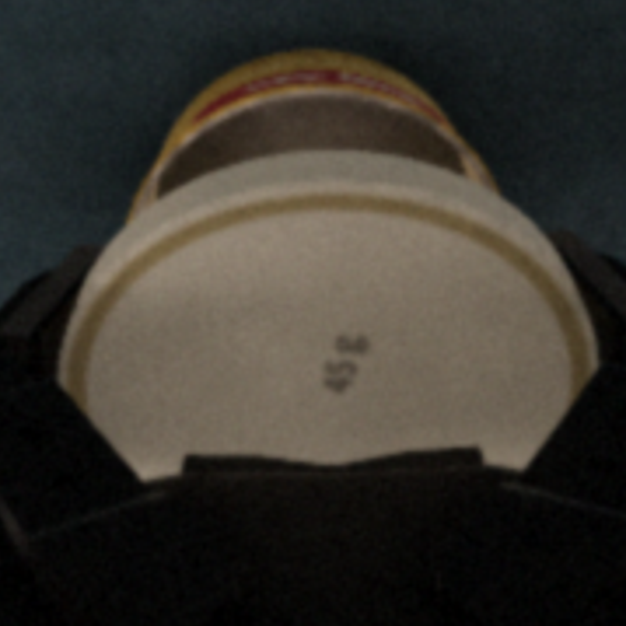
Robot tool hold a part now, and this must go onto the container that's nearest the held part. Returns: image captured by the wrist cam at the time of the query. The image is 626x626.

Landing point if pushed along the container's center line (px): (319, 280)
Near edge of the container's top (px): (301, 84)
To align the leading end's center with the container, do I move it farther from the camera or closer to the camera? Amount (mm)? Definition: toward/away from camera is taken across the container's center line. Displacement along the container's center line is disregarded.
0 mm
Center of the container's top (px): (319, 278)
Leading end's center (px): (328, 380)
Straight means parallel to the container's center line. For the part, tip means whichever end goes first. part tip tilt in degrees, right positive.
2
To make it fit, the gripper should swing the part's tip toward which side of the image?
Left
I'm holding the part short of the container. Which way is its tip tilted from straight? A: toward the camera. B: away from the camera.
A
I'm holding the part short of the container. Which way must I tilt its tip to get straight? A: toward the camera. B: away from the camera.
B
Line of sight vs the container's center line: 26°
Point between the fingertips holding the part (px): (325, 284)
